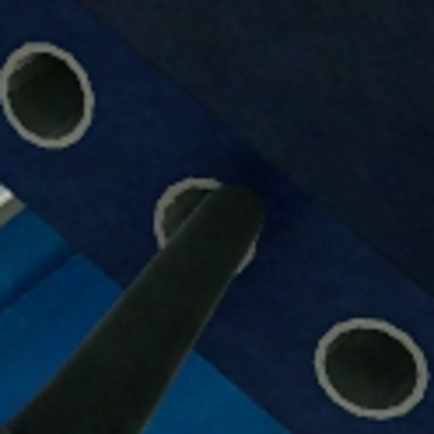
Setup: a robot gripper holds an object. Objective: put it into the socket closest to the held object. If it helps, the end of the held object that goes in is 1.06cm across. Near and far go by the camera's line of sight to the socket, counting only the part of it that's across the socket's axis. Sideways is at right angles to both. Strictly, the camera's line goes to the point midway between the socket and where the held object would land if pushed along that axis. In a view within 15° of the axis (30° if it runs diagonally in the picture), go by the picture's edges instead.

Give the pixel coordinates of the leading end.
(232, 213)

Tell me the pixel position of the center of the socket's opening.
(204, 230)

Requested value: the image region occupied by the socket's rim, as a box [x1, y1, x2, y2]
[162, 187, 247, 271]

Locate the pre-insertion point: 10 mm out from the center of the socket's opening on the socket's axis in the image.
(164, 266)

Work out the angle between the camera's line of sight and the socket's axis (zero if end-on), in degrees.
37

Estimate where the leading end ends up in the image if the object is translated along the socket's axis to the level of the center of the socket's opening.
(245, 202)

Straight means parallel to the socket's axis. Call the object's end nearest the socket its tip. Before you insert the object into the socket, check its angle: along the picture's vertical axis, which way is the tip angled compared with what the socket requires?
Up

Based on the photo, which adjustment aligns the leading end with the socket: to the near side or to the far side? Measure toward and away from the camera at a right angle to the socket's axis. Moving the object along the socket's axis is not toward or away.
far side

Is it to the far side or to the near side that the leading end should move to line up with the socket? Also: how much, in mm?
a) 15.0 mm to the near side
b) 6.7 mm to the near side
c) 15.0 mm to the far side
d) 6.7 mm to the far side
d
